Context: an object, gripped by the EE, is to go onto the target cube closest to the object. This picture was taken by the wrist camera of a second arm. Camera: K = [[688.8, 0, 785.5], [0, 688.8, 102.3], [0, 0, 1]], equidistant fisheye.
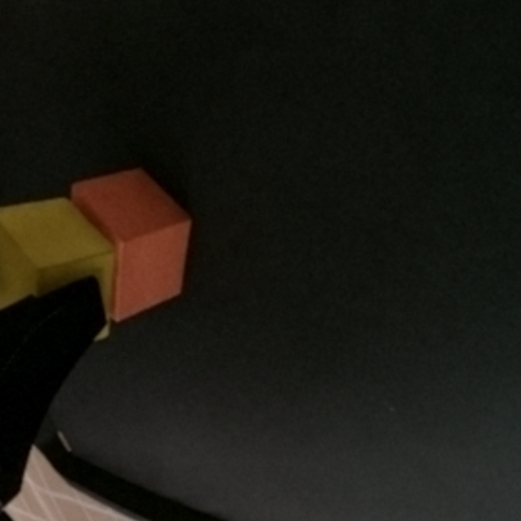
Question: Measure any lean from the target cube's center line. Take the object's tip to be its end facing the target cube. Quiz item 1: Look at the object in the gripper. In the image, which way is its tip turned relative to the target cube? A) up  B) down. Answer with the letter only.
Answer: B
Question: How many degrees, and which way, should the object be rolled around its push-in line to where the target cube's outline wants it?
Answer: 4° clockwise.
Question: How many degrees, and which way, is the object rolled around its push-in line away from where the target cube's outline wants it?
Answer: 4° counterclockwise.
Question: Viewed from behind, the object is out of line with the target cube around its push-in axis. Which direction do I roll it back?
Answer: Clockwise
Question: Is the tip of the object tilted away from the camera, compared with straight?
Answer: Yes
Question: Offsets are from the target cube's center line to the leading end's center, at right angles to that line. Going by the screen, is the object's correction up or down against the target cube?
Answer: The correction is up on the screen.
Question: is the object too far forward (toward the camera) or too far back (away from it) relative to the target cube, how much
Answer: too far back, 2.4 mm
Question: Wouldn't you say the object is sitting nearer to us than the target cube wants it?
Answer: No
